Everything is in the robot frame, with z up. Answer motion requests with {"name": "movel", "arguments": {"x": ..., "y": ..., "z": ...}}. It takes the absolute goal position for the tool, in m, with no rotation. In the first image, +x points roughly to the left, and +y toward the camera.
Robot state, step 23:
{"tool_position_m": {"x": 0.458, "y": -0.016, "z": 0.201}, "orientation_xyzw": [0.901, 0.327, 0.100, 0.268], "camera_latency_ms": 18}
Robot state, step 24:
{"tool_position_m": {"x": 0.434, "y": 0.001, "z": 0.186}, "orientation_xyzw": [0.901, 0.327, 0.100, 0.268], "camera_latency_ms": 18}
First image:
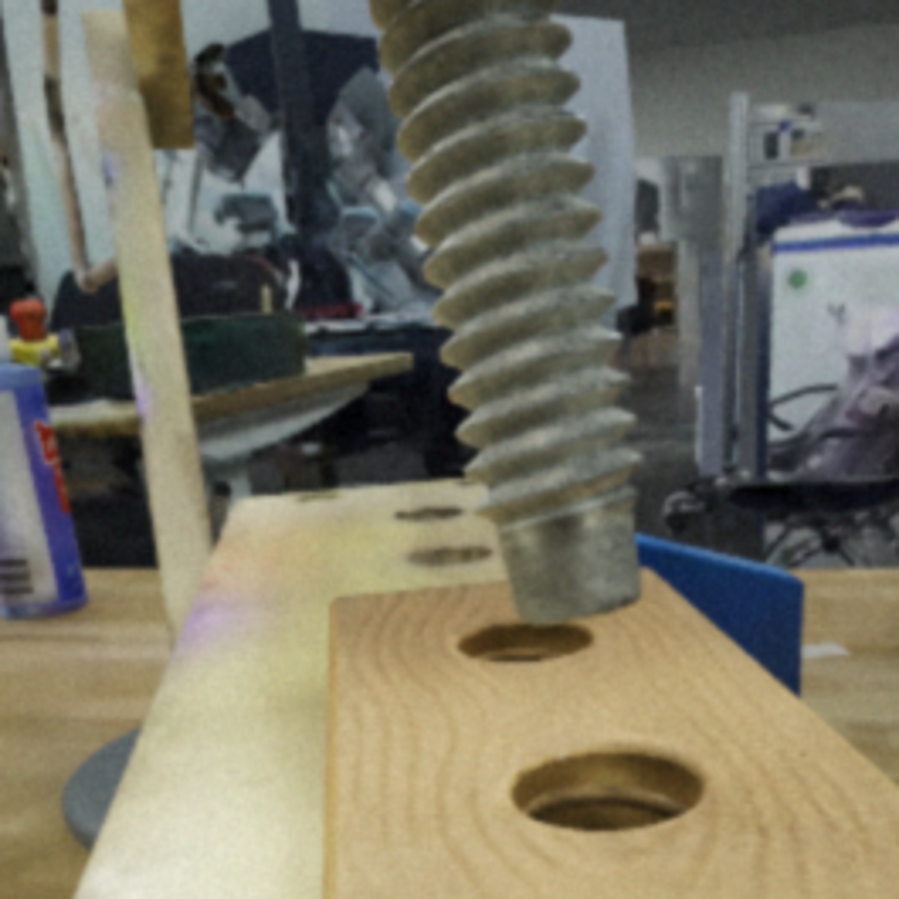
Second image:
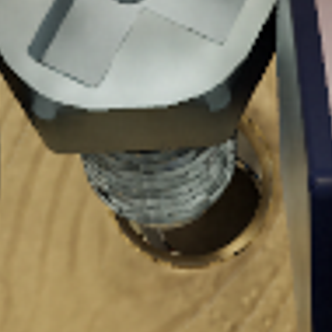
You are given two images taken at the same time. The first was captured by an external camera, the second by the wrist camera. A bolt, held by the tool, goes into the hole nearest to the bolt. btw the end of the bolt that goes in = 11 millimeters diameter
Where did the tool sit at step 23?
{"x": 0.458, "y": -0.016, "z": 0.201}
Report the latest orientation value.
[0.901, 0.327, 0.100, 0.268]
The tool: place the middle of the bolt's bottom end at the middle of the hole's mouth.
{"name": "movel", "arguments": {"x": 0.433, "y": 0.000, "z": 0.173}}
